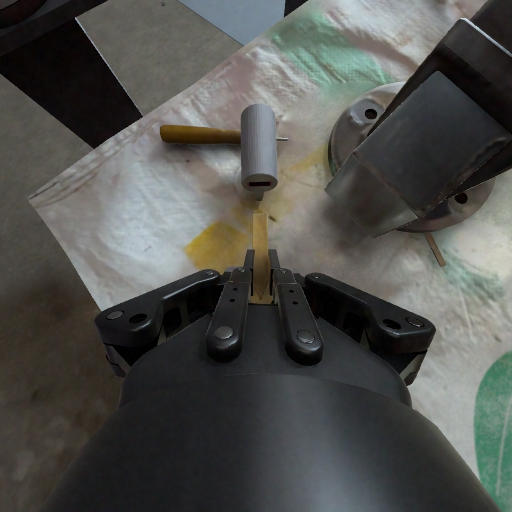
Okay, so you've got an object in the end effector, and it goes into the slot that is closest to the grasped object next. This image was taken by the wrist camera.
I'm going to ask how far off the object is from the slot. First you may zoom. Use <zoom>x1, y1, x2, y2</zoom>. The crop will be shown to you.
<zoom>200, 160, 320, 280</zoom>
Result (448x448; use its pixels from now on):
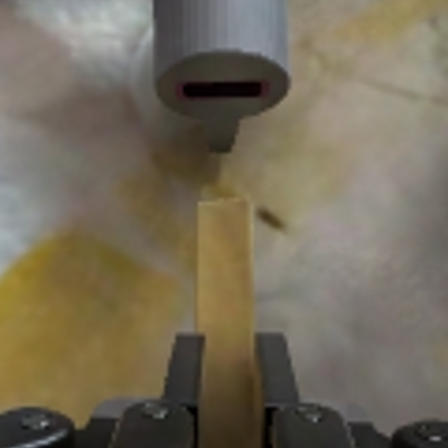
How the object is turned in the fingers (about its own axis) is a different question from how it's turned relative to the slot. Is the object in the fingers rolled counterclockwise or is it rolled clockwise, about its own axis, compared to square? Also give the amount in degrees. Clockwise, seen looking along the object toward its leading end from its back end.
Unclear from this view: somewhere between 10° counterclockwise and 38° counterclockwise. I'd look again from closer, or from another side.
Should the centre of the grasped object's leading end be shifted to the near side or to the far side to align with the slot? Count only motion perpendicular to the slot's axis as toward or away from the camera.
near side
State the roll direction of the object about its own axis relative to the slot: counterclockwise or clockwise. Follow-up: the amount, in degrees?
Unclear from this view: somewhere between 8° clockwise and 20° counterclockwise. I'd look again from closer, or from another side.
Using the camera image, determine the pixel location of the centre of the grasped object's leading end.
(223, 200)
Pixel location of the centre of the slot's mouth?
(222, 90)
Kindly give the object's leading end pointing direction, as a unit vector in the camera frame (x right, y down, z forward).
[-0.01, -0.99, 0.15]
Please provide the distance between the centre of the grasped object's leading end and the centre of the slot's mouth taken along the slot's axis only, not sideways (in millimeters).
23.0
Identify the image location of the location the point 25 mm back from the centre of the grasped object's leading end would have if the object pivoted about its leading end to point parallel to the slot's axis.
(226, 303)
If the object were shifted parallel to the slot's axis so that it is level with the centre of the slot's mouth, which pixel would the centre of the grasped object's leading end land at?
(221, 109)
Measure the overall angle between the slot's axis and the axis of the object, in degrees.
1
